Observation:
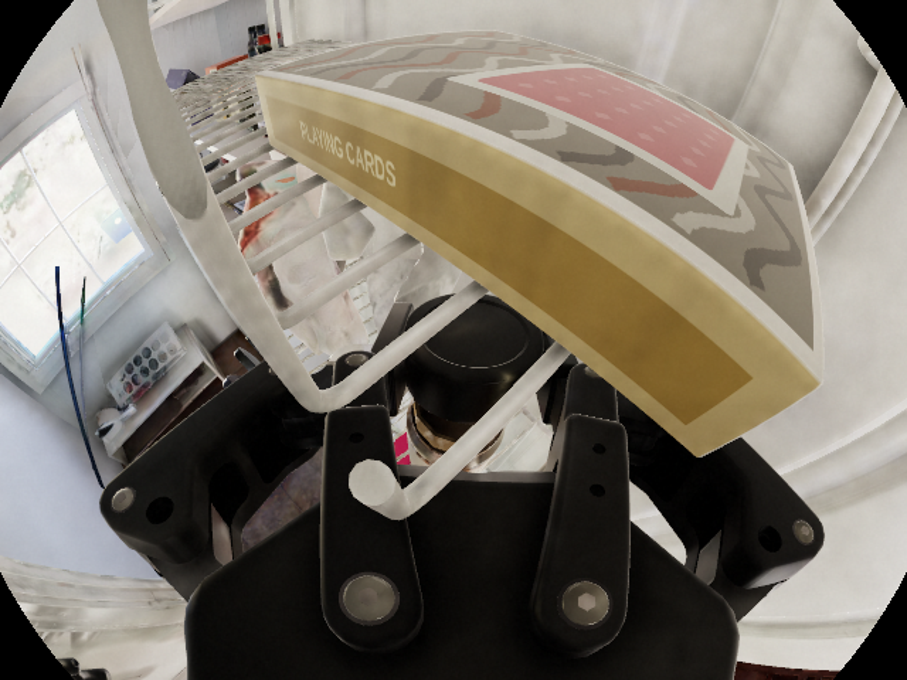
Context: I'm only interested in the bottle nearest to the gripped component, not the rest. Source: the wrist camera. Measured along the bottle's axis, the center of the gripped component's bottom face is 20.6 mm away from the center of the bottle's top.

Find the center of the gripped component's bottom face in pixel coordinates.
x=469, y=372
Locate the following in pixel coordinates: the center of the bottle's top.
x=462, y=397
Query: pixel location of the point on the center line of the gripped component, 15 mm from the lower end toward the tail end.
x=472, y=338
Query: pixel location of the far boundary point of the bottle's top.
x=472, y=356
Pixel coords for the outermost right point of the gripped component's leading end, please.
x=534, y=382
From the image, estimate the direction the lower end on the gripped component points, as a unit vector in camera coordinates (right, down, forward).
[-0.03, 0.77, 0.63]
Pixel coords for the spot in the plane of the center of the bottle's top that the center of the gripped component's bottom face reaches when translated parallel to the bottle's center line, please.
x=463, y=397
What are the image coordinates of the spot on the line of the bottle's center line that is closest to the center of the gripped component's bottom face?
x=468, y=372
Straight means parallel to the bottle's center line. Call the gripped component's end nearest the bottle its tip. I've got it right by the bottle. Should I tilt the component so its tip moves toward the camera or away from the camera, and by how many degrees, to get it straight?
Tip away from the camera, 16°
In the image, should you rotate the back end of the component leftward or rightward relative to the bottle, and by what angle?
Rightward, 6°
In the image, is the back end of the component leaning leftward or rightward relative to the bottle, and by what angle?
Leftward, 6°
